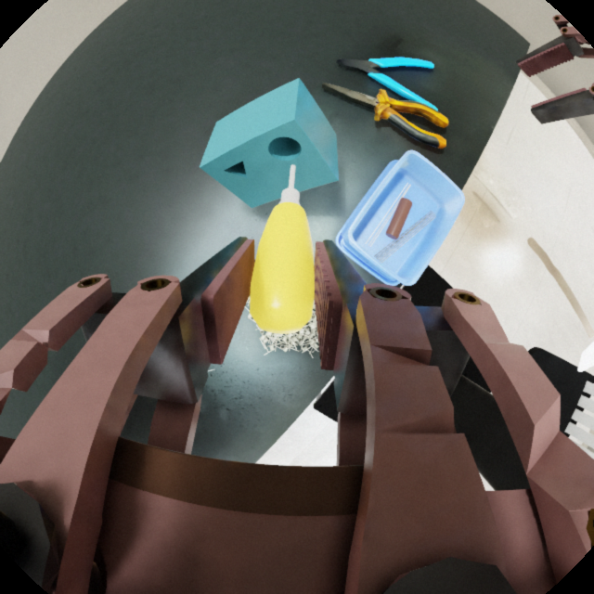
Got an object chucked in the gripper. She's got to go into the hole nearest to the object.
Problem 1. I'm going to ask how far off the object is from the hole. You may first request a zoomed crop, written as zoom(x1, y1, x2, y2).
zoom(190, 100, 350, 260)
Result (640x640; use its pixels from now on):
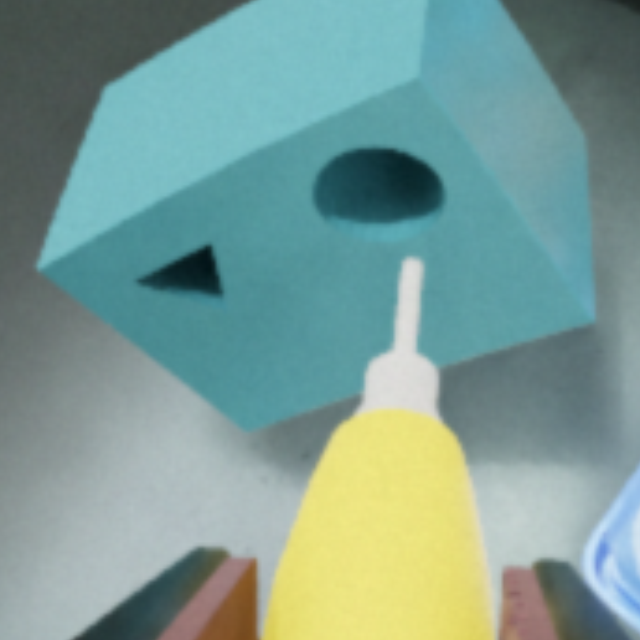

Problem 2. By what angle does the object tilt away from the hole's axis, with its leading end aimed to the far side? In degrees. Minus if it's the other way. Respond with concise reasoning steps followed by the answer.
If it were straight, the object would be seen about 46° from end-on
It's seen about 37° from end-on
Its rear end leans 46 - 37 = 9° to the near side, so its leading end points to the far side
=> 9

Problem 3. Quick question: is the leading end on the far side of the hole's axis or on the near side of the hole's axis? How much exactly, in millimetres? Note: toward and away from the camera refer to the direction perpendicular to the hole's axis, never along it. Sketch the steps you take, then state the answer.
Leading end at (412, 266), hole at (378, 196)
Gap along the axis ≈ 17.6 mm
Pushed straight in, it lands at (419, 187)
Its miss has a component of 12.3 px to the near side
Scale that way ≈ 4.63 px/mm
Offset = 12.3 / 4.63 = 2.7 mm
=> near side, 2.7 mm

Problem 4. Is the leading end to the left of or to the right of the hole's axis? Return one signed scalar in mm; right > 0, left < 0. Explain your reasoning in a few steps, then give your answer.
Leading end at (412, 266), hole at (378, 196)
Gap along the axis ≈ 17.6 mm
Pushed straight in, it lands at (419, 187)
Its miss has a component of 39.4 px right
Scale that way ≈ 6.53 px/mm
Offset = 39.4 / 6.53 = 6.0 mm
=> 6.0

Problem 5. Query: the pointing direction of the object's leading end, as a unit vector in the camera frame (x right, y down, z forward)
[0.04, -0.91, 0.42]
